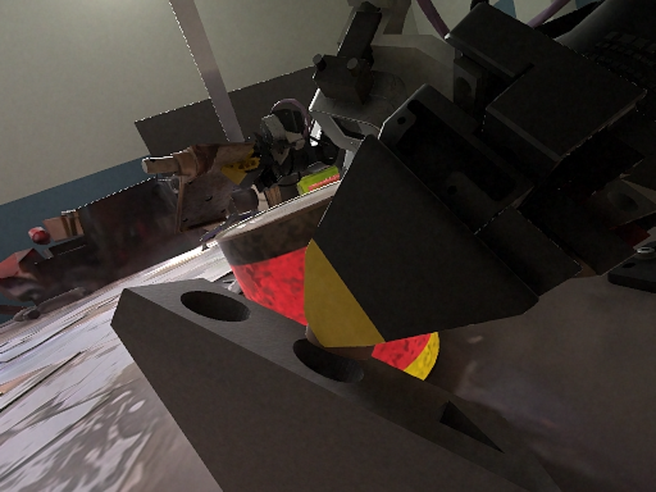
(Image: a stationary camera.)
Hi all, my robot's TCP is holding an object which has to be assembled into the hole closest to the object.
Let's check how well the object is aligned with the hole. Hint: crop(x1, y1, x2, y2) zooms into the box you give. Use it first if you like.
crop(270, 300, 400, 430)
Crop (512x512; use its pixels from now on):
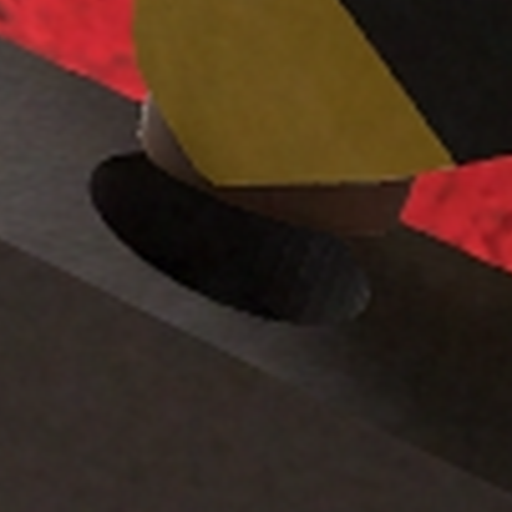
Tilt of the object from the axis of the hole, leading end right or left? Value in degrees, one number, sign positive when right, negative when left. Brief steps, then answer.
Leading end at (264, 183)
10 mm back along its center line: (290, 94)
If it were straight, that would be at (298, 100)
The difference has a component of 8.7 px left
At about 9.24 px/mm, that's 8.7 / 9.24 = 0.9 mm
Its rear end leans asin(0.9 / 10) = 5° that way, so its leading end points right
Final answer: 5
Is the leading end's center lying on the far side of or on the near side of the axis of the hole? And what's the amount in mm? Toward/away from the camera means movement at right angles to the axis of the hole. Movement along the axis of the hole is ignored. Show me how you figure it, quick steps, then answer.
Leading end at (264, 183), hole at (228, 229)
Gap along the axis ≈ 6.5 mm
Pushed straight in, it lands at (242, 237)
Its miss has a component of 1.4 px to the near side
Scale that way ≈ 3.8 px/mm
Offset = 1.4 / 3.8 = 0.4 mm
Final answer: 0.4 mm to the near side
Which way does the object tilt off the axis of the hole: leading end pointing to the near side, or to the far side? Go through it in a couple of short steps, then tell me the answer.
Leading end at (264, 183)
10 mm back along its center line: (290, 94)
If it were straight, that would be at (298, 100)
The difference has a component of 3.8 px to the far side
At about 2.57 px/mm, that's 3.8 / 2.57 = 1.5 mm
Its rear end leans asin(1.5 / 10) = 9° that way, so its leading end points to the near side
Final answer: Near side
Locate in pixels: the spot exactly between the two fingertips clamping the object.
(246, 99)
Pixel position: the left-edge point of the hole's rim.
(94, 166)
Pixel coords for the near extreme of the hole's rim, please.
(200, 295)
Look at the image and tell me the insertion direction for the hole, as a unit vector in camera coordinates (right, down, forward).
[-0.36, 0.93, 0.04]
